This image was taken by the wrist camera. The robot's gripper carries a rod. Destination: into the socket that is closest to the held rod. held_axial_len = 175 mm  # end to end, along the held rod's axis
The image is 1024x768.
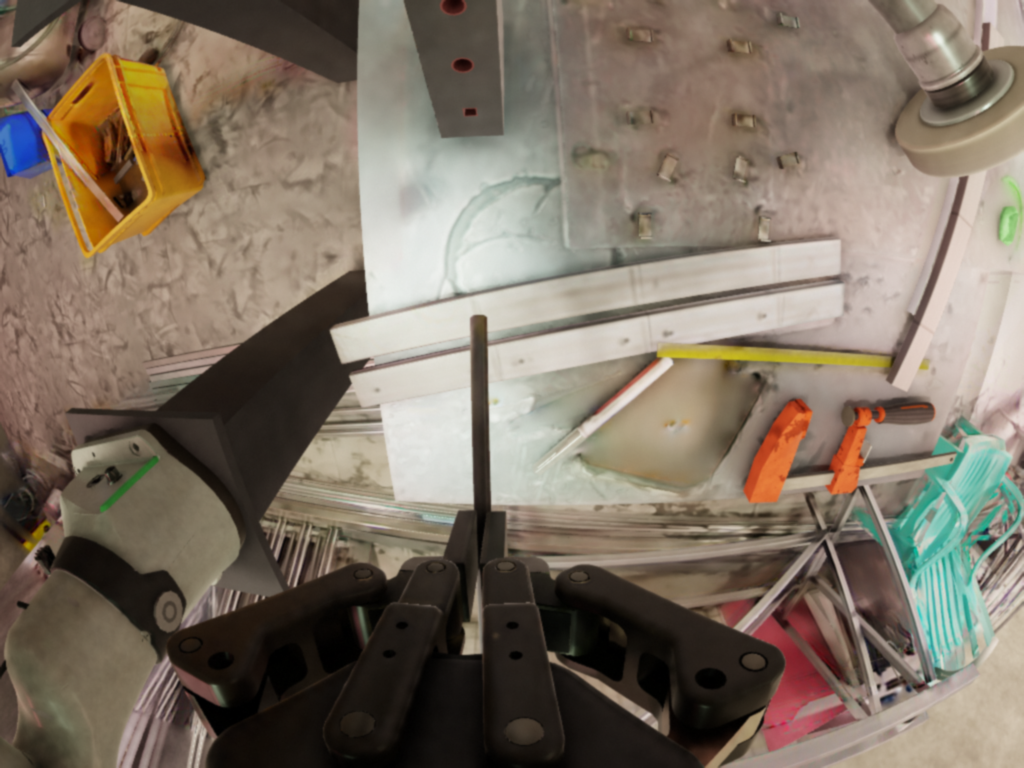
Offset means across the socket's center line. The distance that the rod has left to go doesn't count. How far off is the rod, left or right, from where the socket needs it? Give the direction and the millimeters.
8.6 mm right
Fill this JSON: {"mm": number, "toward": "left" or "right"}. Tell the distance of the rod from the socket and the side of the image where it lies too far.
{"mm": 8.6, "toward": "right"}
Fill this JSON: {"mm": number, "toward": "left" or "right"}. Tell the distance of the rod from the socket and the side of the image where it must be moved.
{"mm": 8.6, "toward": "left"}
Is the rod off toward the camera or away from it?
away
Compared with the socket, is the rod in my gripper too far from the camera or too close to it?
It's too far from the camera.
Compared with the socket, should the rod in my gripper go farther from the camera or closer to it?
It should go closer to the camera.
